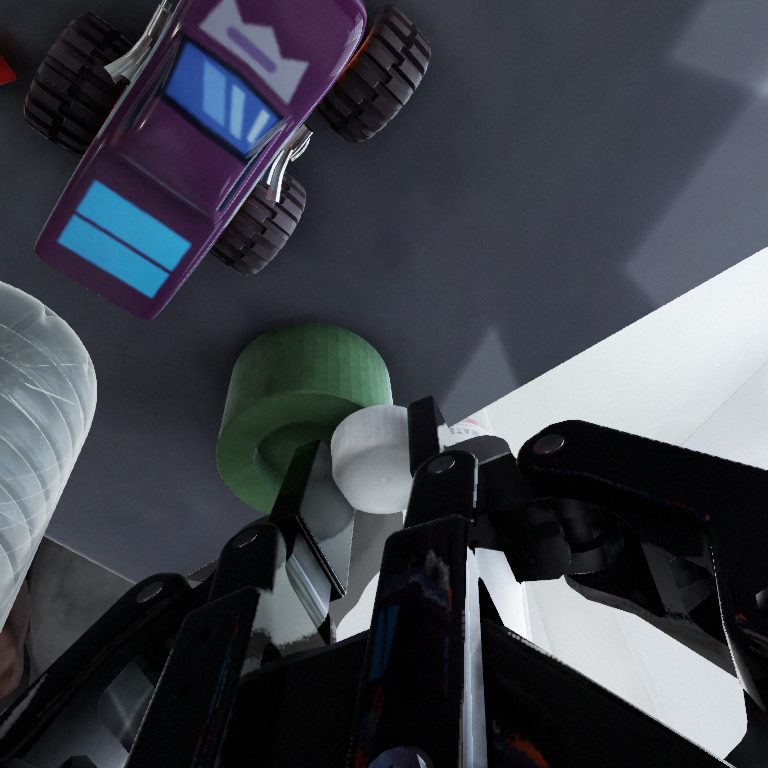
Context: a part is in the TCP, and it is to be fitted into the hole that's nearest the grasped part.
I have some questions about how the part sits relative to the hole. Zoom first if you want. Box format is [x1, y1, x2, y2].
[150, 230, 580, 660]
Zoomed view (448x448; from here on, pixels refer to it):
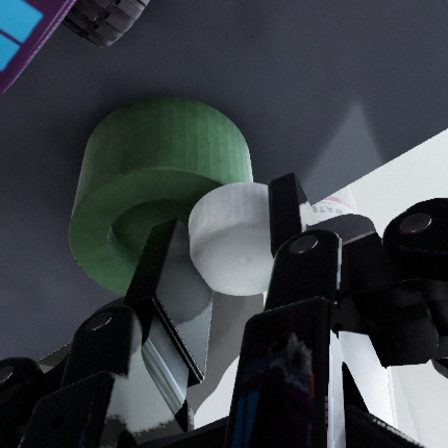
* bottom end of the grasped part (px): x=242, y=223
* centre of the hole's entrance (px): x=165, y=242
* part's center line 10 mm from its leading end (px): x=245, y=252
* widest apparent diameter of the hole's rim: 115 px
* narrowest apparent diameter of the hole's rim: 81 px
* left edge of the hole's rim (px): x=107, y=244
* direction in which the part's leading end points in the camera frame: [-0.08, -0.61, 0.79]
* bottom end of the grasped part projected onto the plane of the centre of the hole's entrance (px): x=241, y=218
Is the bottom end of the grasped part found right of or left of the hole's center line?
right
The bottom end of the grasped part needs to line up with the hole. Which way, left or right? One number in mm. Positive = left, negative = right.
+19.8
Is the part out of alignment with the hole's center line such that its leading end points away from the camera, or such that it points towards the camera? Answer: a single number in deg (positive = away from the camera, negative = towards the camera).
0
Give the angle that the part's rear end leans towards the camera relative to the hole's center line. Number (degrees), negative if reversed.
0
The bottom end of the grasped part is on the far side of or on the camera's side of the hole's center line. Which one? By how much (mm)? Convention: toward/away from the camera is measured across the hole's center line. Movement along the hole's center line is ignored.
camera's side, 7.5 mm
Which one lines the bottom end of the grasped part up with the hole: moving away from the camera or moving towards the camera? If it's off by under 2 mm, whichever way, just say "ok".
away
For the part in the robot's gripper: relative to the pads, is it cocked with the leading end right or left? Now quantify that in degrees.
right, 2°
